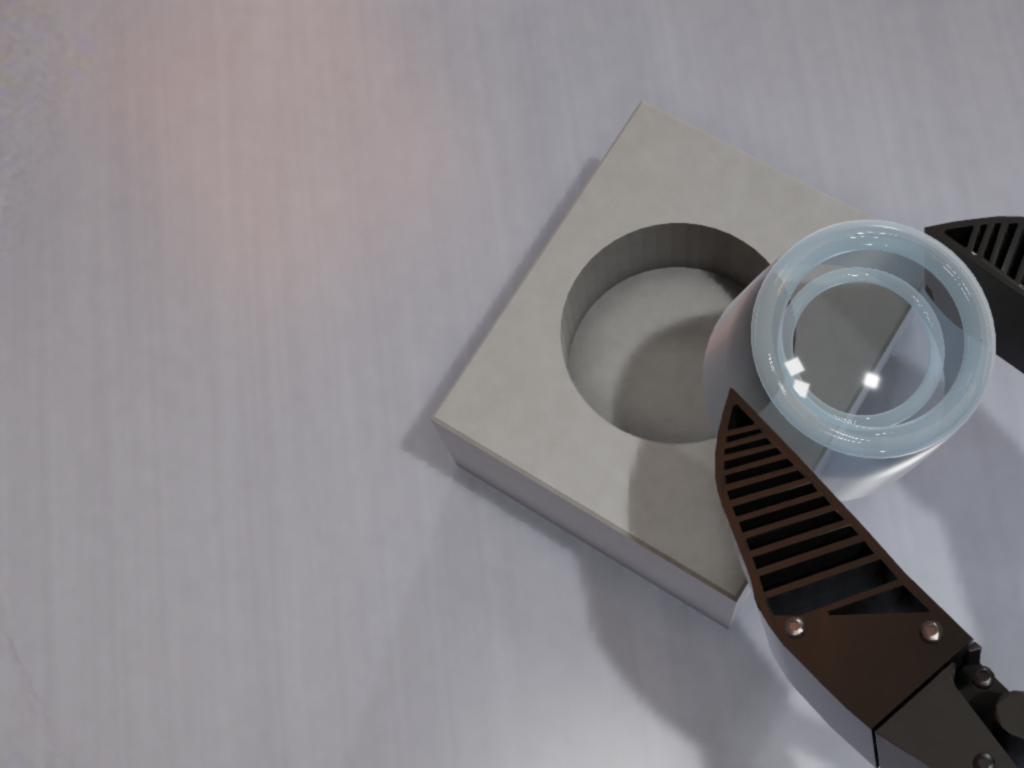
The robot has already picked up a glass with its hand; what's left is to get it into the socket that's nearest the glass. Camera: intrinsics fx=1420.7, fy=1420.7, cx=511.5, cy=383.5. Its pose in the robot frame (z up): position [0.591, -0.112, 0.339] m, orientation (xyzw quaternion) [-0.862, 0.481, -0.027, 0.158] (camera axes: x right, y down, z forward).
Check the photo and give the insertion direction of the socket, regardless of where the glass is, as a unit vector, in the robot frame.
[0.00, 0.00, -1.00]
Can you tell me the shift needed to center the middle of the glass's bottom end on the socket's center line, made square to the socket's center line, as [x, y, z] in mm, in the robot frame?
[-2.1, 33.6, 0.0]
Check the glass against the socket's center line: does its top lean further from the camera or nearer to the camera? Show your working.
Leading end at (823, 381)
30 mm back along its center line: (858, 350)
If it were straight, that would be at (840, 333)
The difference has a component of 13.4 px nearer to the camera
At about 5.07 px/mm, that's 13.4 / 5.07 = 2.6 mm
Its top leans asin(2.6 / 30) = 5° that way, so its leading end points further from the camera
Answer: Nearer
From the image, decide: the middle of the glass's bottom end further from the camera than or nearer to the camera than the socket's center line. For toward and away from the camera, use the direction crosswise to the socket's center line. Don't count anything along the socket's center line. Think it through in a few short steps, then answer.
Leading end at (823, 381), socket at (677, 330)
Gap along the axis ≈ 11.7 mm
Pushed straight in, it lands at (817, 397)
Its miss has a component of 43.7 px nearer to the camera
Scale that way ≈ 4.38 px/mm
Offset = 43.7 / 4.38 = 10.0 mm
Answer: Nearer
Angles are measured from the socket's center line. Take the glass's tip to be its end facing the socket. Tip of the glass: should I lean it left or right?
Right.
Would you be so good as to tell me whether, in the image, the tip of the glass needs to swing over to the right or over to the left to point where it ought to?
It needs to swing 7° over to the right.
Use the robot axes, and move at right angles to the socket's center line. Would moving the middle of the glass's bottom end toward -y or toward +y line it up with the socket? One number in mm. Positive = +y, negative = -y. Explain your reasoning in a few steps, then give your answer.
Move to the right ≈ -32.1 mm, along [0.36, -0.93, 0.00]
Move further from the camera ≈ 10.0 mm, along [0.93, 0.36, 0.00]
y: -32.1 × -0.93 + 10.0 × 0.36 = 33.5 mm
Answer: 33.5
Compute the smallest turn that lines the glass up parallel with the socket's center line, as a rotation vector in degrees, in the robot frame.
[-9, 2, 0]
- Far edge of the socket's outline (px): (696, 224)
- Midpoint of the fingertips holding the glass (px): (820, 331)
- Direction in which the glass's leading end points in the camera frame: [0.00, 0.19, 0.98]
